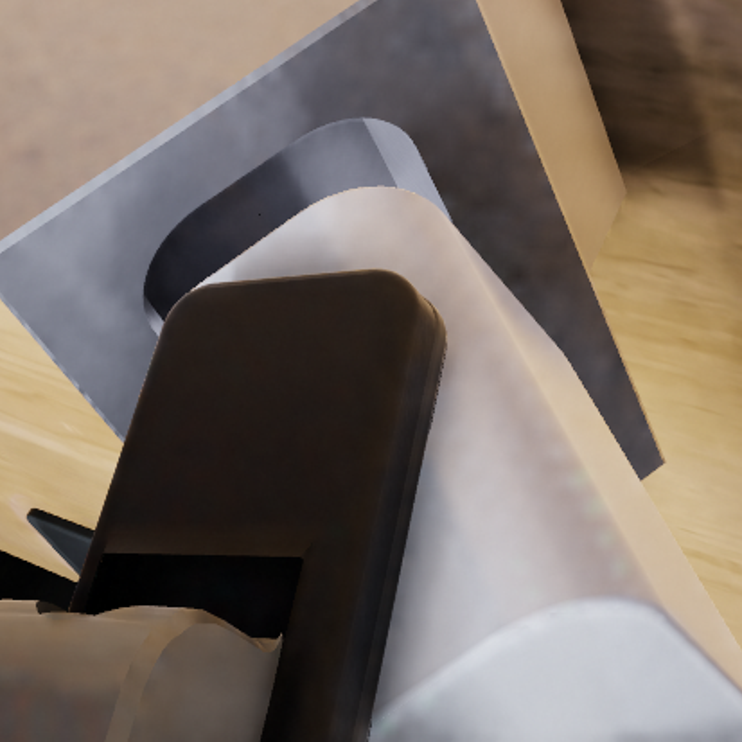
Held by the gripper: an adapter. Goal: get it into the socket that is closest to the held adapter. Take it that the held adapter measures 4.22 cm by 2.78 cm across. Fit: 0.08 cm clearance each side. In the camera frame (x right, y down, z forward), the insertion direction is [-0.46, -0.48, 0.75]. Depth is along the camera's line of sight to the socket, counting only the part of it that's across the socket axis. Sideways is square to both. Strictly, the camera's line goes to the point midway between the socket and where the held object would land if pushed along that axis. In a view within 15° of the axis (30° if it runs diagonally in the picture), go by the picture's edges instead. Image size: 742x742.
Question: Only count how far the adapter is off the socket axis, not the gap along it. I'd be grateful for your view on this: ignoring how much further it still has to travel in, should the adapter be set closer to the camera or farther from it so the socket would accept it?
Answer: farther
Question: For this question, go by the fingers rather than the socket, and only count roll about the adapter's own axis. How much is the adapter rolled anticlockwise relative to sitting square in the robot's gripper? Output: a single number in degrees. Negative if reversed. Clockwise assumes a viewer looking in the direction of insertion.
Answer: 1
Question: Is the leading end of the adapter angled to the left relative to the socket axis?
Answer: No
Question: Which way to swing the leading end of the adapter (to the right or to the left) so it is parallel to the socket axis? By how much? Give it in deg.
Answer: Left, 10°
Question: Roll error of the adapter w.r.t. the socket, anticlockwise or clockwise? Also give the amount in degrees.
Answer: Anticlockwise, 10°
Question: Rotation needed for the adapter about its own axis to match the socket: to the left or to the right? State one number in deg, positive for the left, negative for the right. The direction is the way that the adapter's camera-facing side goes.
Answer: -10
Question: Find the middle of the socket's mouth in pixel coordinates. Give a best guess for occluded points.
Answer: (334, 314)
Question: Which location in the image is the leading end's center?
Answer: (376, 368)
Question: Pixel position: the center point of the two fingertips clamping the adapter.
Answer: (451, 428)
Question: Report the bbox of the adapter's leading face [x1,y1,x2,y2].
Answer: [161, 185, 568, 522]
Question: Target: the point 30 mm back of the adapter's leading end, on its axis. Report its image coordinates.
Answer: (505, 653)
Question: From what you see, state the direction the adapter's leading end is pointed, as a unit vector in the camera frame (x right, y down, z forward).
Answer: [-0.30, -0.54, 0.79]
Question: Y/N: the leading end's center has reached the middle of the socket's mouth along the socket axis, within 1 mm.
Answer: No
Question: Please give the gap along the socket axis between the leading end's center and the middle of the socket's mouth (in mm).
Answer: 11.3 mm
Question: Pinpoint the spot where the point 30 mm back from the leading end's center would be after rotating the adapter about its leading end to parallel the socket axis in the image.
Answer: (567, 623)
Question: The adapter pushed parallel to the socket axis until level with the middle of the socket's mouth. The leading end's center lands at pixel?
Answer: (320, 293)
